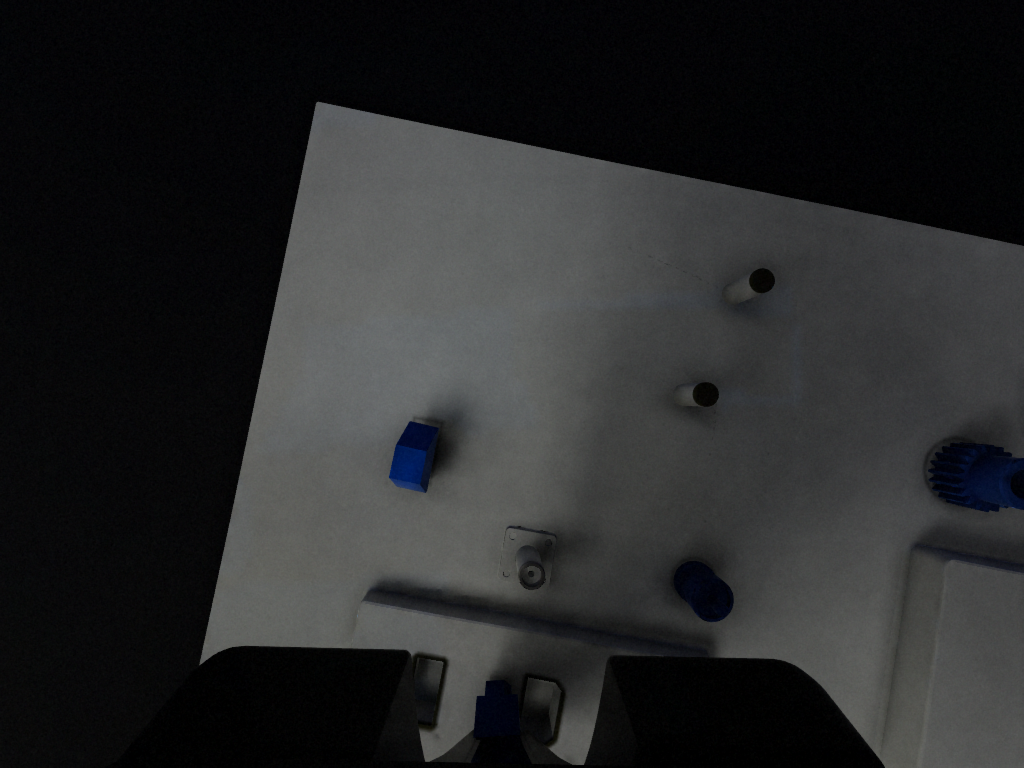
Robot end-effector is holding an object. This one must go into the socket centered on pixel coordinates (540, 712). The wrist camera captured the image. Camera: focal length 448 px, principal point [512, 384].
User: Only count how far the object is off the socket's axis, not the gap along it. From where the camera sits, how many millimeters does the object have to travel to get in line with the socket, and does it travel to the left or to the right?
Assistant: 13 mm, to the right

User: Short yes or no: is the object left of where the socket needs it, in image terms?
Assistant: Yes

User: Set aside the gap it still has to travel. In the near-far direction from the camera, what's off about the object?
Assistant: It's too near the camera.

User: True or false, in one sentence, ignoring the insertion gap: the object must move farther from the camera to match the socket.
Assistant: True, it must move farther from the camera.

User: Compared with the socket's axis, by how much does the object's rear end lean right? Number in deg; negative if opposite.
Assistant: -1

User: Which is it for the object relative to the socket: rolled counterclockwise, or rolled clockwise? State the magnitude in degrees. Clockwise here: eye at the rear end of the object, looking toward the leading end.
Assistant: Counterclockwise, 14 degrees

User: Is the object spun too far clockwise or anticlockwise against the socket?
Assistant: anticlockwise

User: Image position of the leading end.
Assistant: [499, 706]

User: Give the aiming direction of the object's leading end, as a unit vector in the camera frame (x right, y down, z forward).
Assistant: [-0.02, 0.02, 1.00]

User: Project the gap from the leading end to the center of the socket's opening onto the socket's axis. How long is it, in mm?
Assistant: 2 mm

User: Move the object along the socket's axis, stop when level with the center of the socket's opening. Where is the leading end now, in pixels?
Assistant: [499, 702]

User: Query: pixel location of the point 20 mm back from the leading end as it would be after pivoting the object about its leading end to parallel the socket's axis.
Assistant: [499, 758]
